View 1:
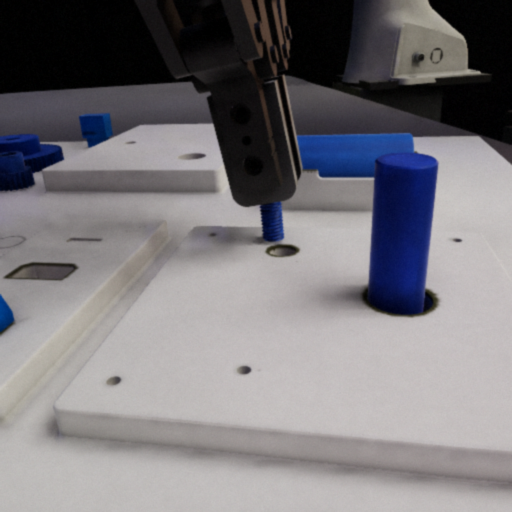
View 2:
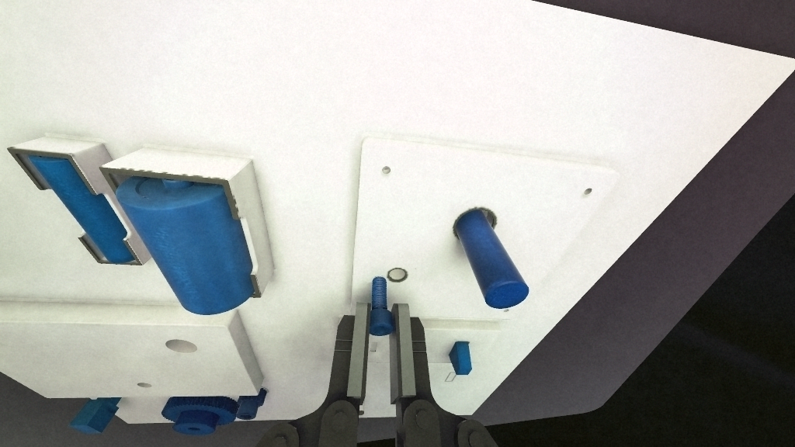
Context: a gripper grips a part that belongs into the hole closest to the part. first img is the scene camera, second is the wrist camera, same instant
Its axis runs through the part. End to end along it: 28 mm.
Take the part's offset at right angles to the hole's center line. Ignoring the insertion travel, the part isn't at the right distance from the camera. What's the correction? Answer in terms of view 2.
Bring it closer to the camera.
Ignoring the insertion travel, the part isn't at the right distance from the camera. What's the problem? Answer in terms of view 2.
It's too far from the camera.
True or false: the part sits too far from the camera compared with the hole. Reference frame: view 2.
True
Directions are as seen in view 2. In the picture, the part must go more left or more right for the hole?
More right
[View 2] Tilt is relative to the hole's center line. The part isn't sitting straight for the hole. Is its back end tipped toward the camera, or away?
Away
